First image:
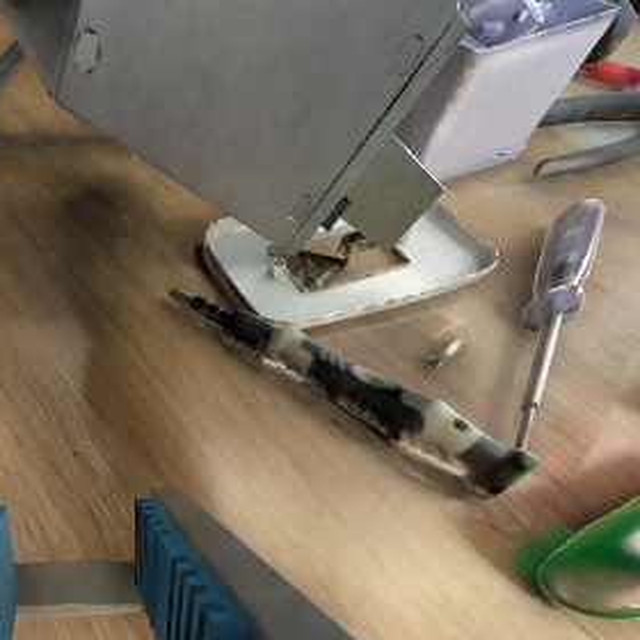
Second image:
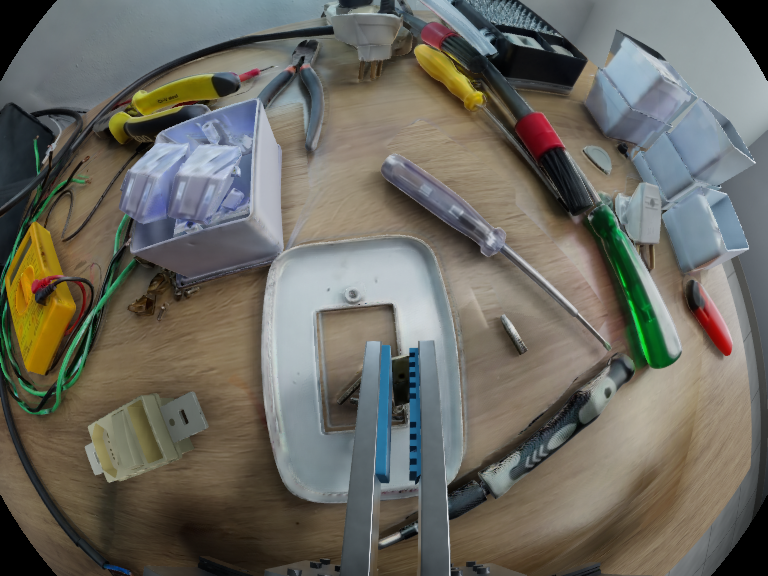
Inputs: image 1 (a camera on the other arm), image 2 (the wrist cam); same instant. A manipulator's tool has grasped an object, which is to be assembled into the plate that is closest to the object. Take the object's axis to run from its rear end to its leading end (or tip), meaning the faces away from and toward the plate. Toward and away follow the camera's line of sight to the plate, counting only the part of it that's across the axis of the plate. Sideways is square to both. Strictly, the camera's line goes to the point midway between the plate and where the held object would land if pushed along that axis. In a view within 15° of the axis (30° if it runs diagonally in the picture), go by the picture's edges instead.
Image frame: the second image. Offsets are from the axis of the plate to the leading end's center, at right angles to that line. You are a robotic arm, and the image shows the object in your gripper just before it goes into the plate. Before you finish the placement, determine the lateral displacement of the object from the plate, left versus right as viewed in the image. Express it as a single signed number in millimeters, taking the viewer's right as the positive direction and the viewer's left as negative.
+18.0 mm

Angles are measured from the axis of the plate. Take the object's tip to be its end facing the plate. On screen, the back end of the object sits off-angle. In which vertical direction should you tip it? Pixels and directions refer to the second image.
Up

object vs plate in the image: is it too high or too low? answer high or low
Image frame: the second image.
low
